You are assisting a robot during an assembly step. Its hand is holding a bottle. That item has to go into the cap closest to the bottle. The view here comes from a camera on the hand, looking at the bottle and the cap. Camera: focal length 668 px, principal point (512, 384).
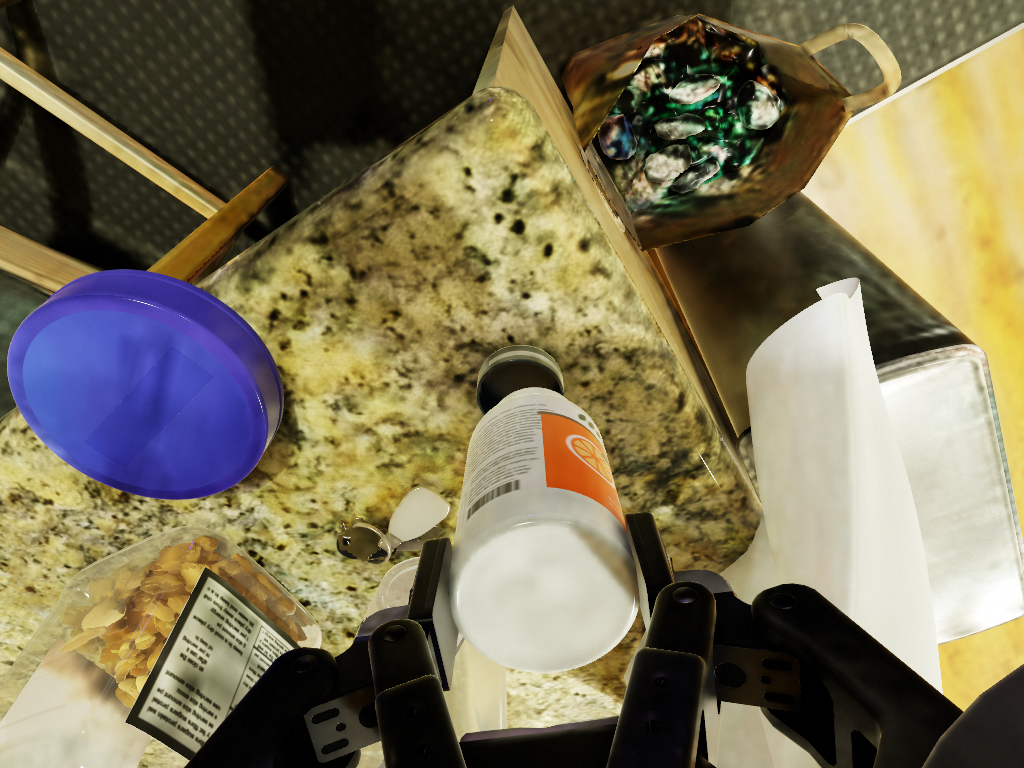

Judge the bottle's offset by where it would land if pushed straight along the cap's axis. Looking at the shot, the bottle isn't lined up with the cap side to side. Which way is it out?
Right
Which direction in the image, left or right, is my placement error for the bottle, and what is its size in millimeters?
Right, 6.0 mm
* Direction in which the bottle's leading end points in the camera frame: [0.01, -0.36, 0.93]
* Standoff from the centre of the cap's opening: 36.1 mm
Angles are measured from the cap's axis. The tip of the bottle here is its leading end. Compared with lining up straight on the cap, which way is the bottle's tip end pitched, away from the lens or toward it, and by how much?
Away from the lens, 12°
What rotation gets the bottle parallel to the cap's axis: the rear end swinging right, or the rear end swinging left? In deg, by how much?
Left, 1°
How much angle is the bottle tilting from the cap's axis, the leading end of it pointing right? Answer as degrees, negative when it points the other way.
-1
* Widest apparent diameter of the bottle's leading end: 92 px
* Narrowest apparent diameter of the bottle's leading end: 83 px
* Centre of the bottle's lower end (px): (534, 430)
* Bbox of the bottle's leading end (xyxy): [488, 387, 580, 470]
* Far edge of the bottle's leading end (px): (534, 470)
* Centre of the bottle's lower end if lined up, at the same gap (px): (519, 446)
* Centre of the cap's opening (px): (520, 396)
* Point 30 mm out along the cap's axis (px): (519, 437)
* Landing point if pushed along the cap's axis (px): (533, 381)
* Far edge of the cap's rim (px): (520, 430)
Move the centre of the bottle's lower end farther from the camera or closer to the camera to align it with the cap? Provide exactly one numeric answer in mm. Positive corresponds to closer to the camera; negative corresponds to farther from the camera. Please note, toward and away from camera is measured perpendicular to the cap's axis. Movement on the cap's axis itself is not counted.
-8.5
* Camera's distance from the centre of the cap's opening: 30.3 cm
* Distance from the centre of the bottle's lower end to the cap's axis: 10.4 mm
